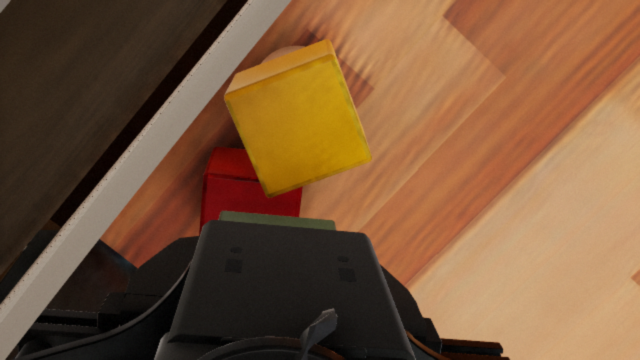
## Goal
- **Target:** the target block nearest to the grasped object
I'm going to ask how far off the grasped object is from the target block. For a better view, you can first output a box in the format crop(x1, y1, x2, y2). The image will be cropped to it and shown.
crop(120, 70, 410, 360)
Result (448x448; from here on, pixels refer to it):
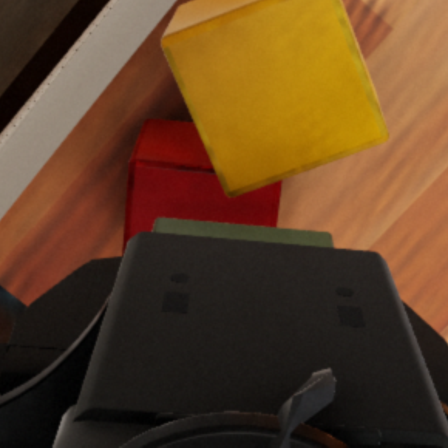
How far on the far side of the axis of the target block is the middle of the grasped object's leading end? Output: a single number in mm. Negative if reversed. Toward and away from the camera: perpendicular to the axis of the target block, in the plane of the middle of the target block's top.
-3
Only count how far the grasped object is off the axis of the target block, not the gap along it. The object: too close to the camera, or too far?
Too close
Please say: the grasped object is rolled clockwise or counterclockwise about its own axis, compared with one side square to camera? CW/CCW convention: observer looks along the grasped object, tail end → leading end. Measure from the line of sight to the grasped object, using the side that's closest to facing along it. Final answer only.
Clockwise
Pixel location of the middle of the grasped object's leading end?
[236, 303]
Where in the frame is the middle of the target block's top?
[199, 237]
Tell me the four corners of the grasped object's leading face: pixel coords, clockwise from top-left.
[154, 215], [333, 231], [313, 386], [143, 373]
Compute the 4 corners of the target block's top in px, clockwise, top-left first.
[128, 159], [283, 174], [267, 310], [118, 297]
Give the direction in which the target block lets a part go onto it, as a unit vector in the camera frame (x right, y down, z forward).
[-0.04, -0.33, 0.94]
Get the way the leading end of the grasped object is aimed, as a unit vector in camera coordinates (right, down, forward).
[-0.04, -0.33, 0.94]
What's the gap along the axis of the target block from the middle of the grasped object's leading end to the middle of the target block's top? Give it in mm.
33 mm
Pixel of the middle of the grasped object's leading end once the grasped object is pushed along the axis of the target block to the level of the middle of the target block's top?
[241, 227]
